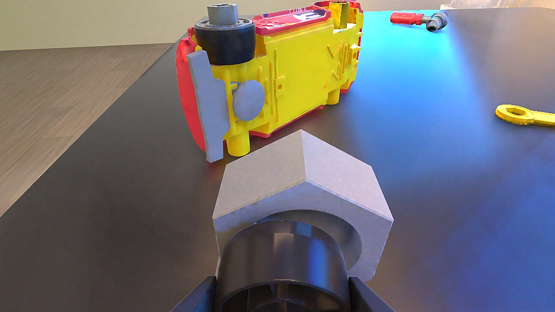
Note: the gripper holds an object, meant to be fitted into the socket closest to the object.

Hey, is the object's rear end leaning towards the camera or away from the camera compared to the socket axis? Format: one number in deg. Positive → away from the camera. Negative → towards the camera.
-3
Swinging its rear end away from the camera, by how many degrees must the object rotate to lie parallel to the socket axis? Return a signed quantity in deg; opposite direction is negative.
3
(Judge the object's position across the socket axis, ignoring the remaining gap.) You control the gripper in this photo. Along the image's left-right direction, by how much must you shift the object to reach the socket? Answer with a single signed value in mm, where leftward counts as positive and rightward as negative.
-7.2 mm
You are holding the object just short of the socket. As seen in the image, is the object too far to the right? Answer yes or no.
No
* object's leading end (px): (282, 261)
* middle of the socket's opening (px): (300, 252)
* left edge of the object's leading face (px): (222, 263)
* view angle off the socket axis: 54°
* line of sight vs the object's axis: 53°
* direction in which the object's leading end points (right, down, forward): [0.01, -0.53, 0.85]
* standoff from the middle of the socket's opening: 4.2 mm
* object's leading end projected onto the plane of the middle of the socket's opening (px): (282, 252)
